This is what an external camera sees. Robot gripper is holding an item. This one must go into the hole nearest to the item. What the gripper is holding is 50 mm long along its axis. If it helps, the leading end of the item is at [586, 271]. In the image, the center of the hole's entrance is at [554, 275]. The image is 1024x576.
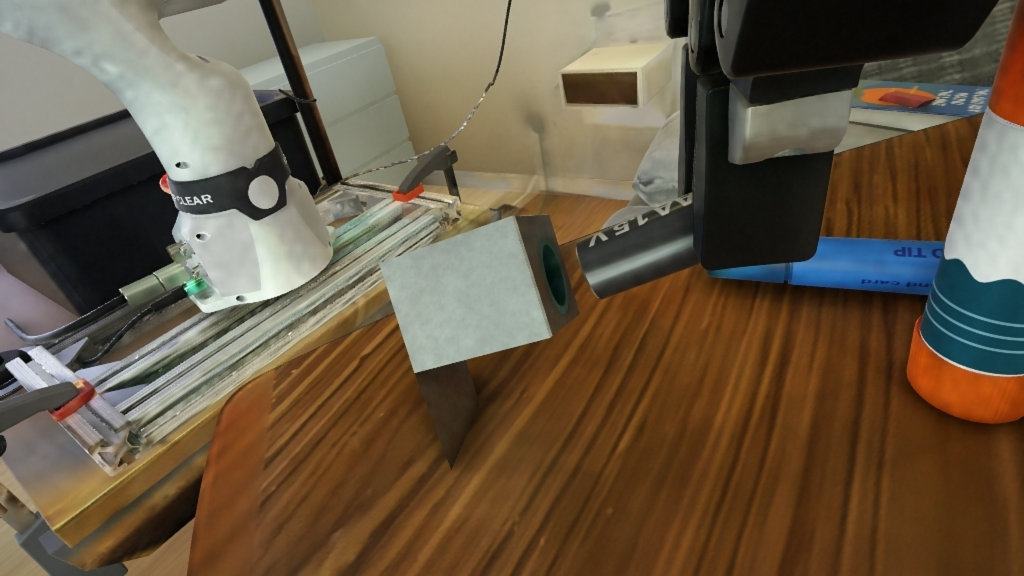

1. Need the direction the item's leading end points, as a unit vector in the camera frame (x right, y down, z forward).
[-0.87, 0.36, 0.34]
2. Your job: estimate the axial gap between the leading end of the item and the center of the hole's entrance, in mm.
10.0 mm
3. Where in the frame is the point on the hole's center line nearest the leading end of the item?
[591, 263]
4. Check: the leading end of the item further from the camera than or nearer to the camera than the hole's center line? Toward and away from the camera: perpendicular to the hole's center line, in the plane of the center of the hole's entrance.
Nearer
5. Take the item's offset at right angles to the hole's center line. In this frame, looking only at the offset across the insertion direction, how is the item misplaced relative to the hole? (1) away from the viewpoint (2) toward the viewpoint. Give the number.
2
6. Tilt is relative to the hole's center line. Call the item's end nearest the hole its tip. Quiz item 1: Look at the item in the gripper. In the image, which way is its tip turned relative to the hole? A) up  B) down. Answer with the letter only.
B
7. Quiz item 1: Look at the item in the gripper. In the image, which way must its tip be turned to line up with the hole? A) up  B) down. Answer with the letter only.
A
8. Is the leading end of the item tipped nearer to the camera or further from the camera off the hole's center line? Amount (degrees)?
Nearer, 1°
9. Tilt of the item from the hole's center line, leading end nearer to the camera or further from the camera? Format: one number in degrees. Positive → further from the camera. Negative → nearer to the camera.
-1
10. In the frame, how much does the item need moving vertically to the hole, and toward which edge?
1.4 mm, toward the top edge
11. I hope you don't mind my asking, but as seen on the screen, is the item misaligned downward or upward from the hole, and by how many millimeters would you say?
Downward, 1.4 mm
